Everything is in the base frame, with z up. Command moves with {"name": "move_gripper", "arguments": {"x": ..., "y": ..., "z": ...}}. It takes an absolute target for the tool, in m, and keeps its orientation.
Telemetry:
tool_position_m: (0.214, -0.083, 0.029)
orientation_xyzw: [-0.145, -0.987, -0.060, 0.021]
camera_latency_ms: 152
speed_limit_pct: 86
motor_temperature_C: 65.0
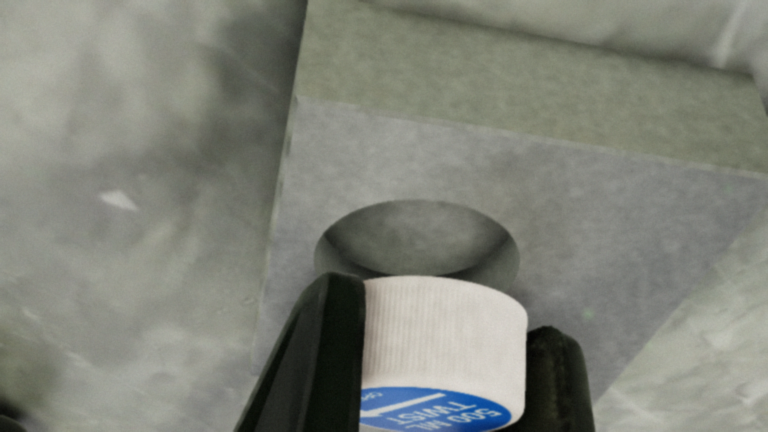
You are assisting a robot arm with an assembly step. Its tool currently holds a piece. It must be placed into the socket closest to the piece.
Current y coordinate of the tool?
-0.083 m
